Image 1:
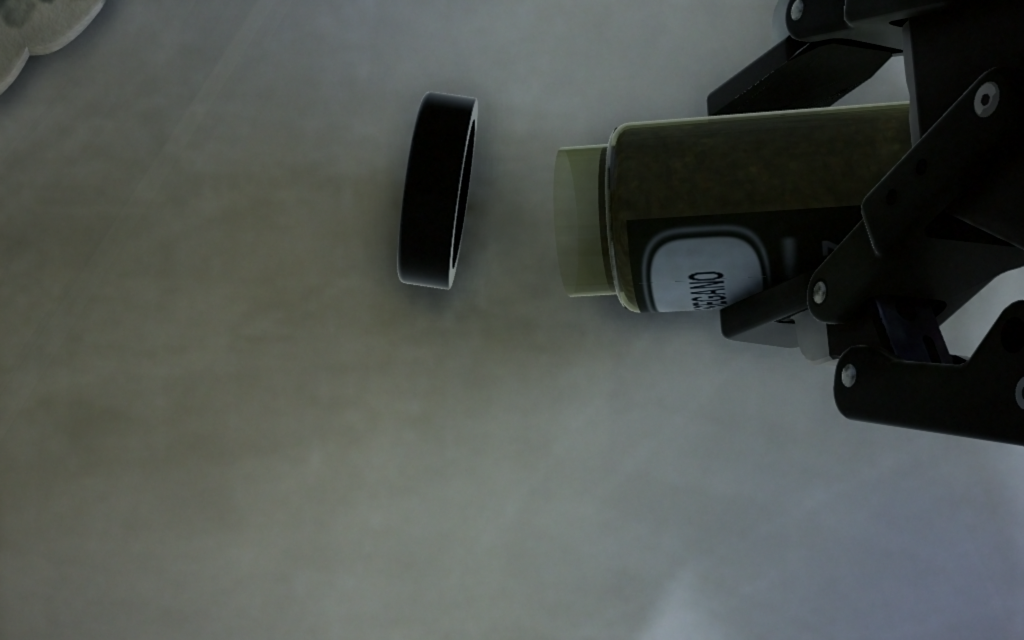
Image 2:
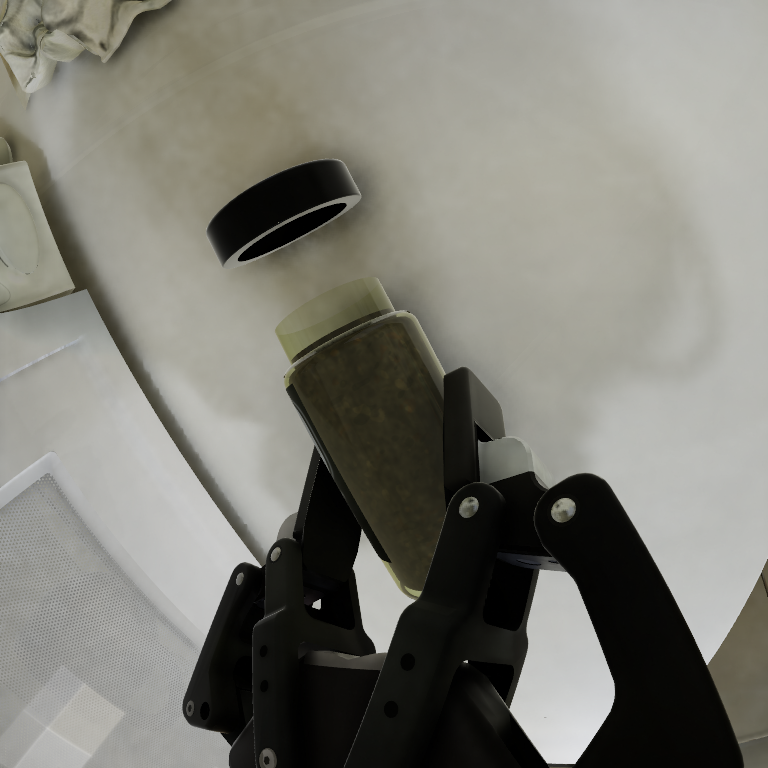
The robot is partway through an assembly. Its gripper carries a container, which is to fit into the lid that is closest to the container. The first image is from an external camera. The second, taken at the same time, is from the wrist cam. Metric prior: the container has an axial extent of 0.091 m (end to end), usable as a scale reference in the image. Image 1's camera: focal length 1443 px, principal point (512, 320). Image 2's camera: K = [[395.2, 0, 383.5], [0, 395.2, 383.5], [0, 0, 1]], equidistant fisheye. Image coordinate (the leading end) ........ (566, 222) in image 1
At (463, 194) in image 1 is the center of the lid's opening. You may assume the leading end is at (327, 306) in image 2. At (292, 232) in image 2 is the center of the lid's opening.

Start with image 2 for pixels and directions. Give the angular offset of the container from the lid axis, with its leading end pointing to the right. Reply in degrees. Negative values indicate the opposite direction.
0

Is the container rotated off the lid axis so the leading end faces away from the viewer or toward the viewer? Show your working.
If it were straight, the container would be seen about 93° from end-on
It's seen about 78° from end-on
Its tail end leans 93 - 78 = 15° toward the viewer, so its leading end points away from the viewer
=> Away

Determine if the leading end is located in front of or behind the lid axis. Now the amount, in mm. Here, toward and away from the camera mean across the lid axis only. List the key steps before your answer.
Image 2: leading end at (327, 306), lid at (292, 232)
Image 1: leading end at (566, 222), lid at (463, 194)
Let g be the gap along the axis, d the offset away from image 2's camera, and s the offset to the right in image 2
s ≈ -0.9 mm
In image 2 it looks 24.6 mm out along the axis: 0.99 g + 0.15 d = 24.6
In image 1 it looks 3.0 mm across the axis (down is positive): 0.78 d - 0.63 s = 3.0
Solving: g = 24.4 mm, d = 3.1 mm
=> Behind, 3.1 mm
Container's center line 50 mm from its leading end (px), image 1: (785, 208)
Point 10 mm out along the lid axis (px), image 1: (506, 200)
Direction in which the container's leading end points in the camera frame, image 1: [-0.98, 0.05, 0.20]
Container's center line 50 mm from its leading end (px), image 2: (404, 455)
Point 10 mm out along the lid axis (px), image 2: (307, 262)
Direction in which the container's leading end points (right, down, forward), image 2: [-0.46, -0.89, -0.03]
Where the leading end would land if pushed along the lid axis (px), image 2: (290, 235)
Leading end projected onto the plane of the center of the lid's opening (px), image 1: (462, 207)

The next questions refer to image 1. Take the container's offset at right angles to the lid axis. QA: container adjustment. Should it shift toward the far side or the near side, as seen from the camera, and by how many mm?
Near side, 1.3 mm

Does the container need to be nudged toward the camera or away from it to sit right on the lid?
Toward it
